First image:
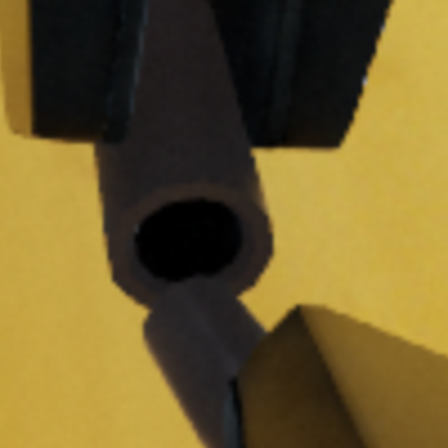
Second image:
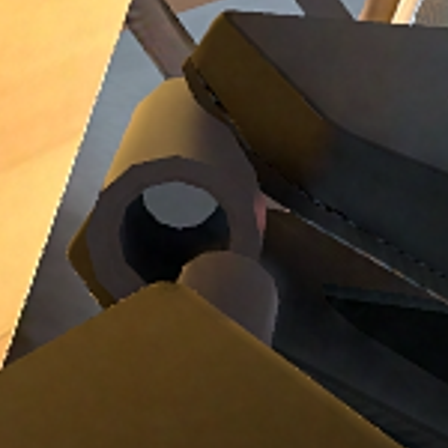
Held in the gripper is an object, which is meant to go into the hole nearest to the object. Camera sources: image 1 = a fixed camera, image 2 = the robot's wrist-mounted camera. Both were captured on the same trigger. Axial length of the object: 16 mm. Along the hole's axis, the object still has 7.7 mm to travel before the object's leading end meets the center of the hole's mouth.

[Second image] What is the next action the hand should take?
Tilt the object's tail end 4° to the right and 20° nearer to the camera, pivoting on its leading end. Shift the object 2.9 mm to the left. Then slide it straight in.
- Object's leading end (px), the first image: [187, 316]
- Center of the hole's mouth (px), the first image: [191, 248]
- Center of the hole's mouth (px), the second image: [174, 241]
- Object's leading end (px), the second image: [227, 293]
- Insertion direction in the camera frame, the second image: [0.03, -0.17, 0.98]
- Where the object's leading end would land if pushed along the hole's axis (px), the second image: [234, 246]
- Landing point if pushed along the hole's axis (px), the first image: [171, 206]
